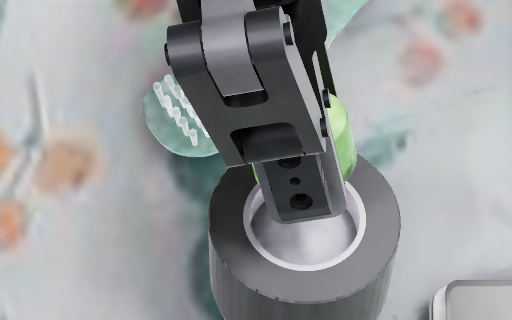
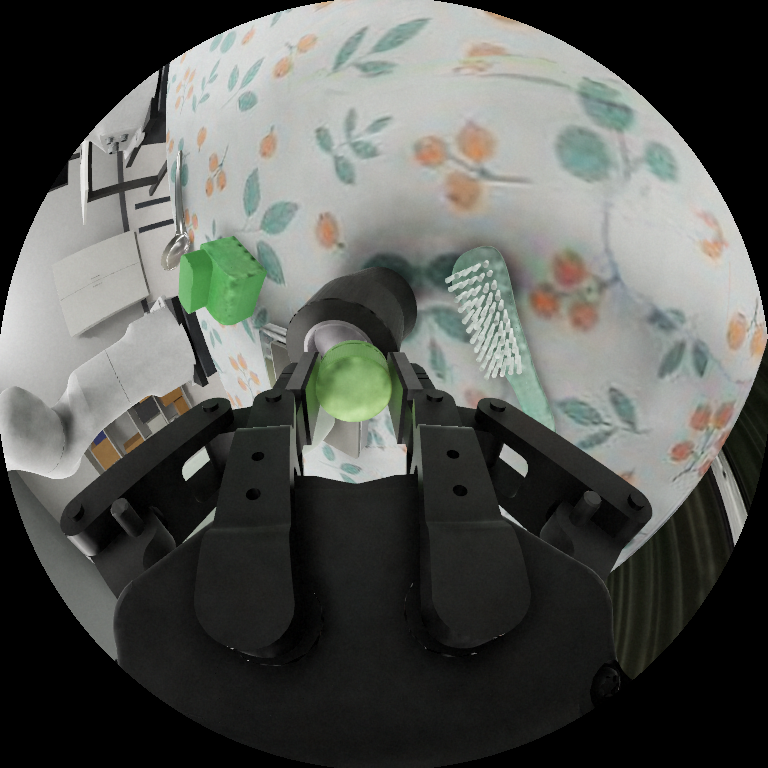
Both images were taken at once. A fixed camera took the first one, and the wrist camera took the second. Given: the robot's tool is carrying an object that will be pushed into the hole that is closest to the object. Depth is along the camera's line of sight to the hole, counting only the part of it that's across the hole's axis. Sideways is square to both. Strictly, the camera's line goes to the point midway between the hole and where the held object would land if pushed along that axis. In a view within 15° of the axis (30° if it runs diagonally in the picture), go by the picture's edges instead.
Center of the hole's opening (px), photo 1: x=304, y=216
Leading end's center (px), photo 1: x=305, y=163
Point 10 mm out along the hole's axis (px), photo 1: x=306, y=199
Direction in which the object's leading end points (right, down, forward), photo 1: [0.19, 0.73, 0.66]
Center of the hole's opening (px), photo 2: x=338, y=353
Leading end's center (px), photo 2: x=353, y=372
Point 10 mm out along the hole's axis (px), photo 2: x=332, y=366
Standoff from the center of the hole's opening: 0.013 m
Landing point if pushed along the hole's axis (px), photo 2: x=360, y=356
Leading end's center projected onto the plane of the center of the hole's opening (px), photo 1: x=303, y=187
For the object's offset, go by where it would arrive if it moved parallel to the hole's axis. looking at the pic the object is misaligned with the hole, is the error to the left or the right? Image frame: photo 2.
to the right
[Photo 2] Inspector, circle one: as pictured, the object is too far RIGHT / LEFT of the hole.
Right
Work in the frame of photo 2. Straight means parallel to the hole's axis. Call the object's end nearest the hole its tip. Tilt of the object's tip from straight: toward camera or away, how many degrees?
Away, 16°
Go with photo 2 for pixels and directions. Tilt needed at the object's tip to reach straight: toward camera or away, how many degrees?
Toward, 16°
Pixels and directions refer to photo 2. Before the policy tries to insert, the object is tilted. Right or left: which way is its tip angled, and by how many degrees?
Left, 9 degrees
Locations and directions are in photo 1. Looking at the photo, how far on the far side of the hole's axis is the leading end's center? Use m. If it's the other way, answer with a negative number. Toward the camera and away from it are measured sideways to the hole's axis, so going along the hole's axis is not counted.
0.010
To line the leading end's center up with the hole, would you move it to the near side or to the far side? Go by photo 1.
Near side
